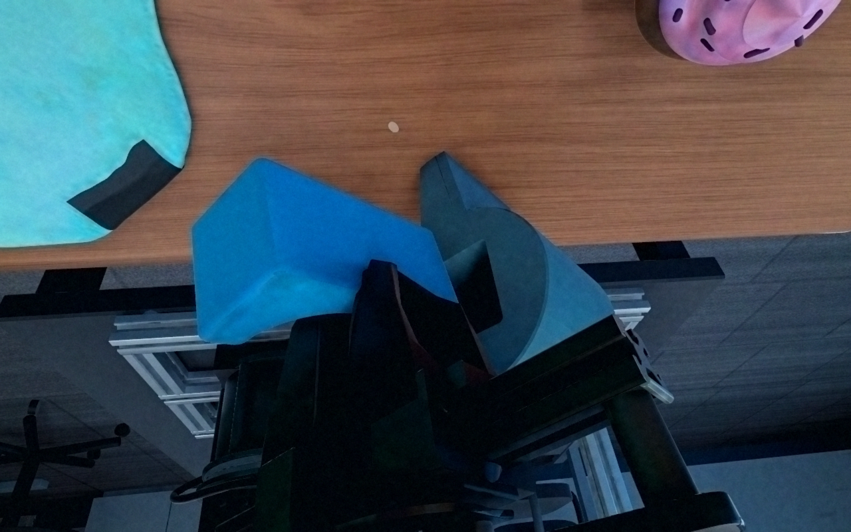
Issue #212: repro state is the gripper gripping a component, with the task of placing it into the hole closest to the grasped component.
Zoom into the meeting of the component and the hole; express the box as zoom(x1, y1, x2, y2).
zoom(140, 30, 540, 430)
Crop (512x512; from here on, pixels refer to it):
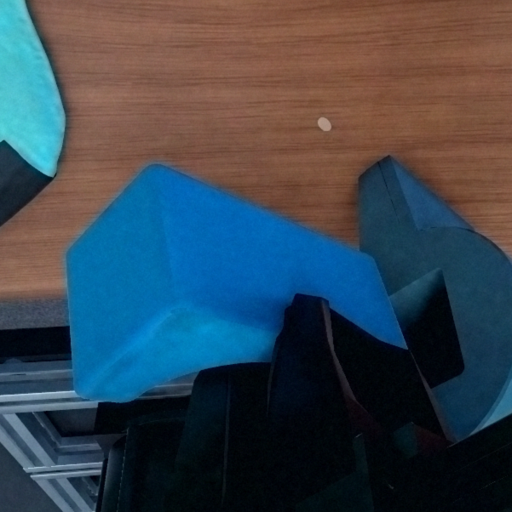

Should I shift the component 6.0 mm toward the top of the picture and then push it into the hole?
Not yet. Tilt the component's rear end 7° toward the top of the picture and 9° further from the camera, pivoting on its leading end. Twist it 5° clockwise, as seen from its rear end. Then make that move, and slide it straight in.
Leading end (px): (348, 341)
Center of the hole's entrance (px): (402, 342)
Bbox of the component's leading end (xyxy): [290, 256, 418, 428]
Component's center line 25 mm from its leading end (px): (270, 317)
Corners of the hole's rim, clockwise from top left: (351, 319), (440, 265), (465, 371), (363, 421)
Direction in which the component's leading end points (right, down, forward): [0.61, 0.24, 0.76]
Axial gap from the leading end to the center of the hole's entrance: 15.8 mm
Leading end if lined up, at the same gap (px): (360, 318)
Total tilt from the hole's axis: 11°
